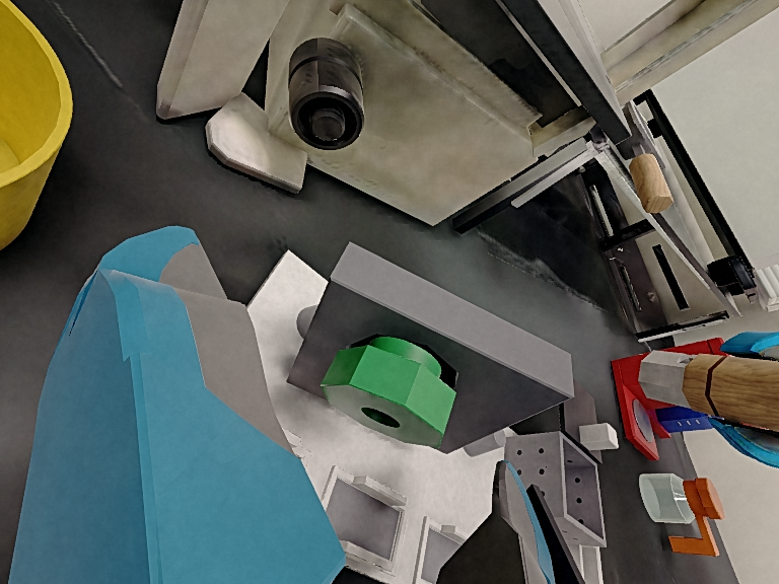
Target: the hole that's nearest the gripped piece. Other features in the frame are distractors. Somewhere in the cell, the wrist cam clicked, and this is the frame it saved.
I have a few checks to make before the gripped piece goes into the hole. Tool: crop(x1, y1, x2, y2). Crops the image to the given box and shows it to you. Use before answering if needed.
crop(320, 180, 610, 470)
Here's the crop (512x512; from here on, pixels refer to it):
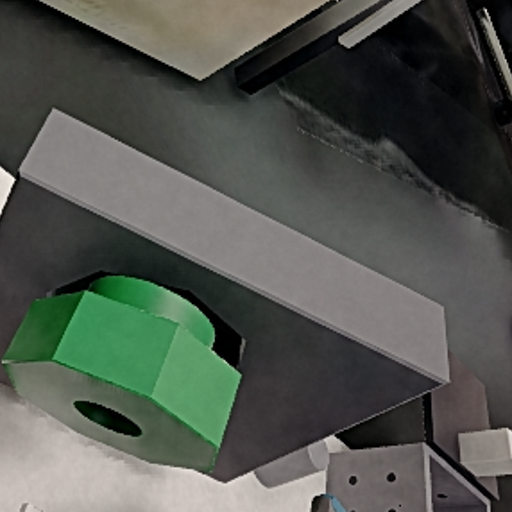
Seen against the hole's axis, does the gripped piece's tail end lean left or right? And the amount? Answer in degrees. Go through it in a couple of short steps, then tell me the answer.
Leading end at (150, 314)
20 mm back along its center line: (113, 403)
If it were straight, that would be at (124, 402)
The difference has a component of 10.5 px left
At about 5.32 px/mm, that's 10.5 / 5.32 = 2.0 mm
Its tail end leans asin(2.0 / 20) = 6° that way, so its leading end points right
Answer: 6 degrees left
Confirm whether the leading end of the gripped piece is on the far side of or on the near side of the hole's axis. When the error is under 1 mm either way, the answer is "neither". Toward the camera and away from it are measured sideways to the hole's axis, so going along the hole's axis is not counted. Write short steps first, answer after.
Leading end at (150, 314), hole at (141, 338)
Gap along the axis ≈ 4.4 mm
Pushed straight in, it lands at (155, 296)
Its miss has a component of 43.7 px to the near side
Scale that way ≈ 2.39 px/mm
Offset = 43.7 / 2.39 = 18.3 mm
Answer: near side
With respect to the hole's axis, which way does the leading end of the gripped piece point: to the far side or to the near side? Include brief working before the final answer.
If it were straight, the gripped piece would be seen about 58° from end-on
It's seen about 66° from end-on
Its tail end leans 66 - 58 = 8° to the far side, so its leading end points to the near side
Answer: near side
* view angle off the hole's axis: 60 degrees
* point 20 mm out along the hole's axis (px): (118, 418)
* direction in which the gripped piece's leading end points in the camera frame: [0.38, -0.76, 0.53]
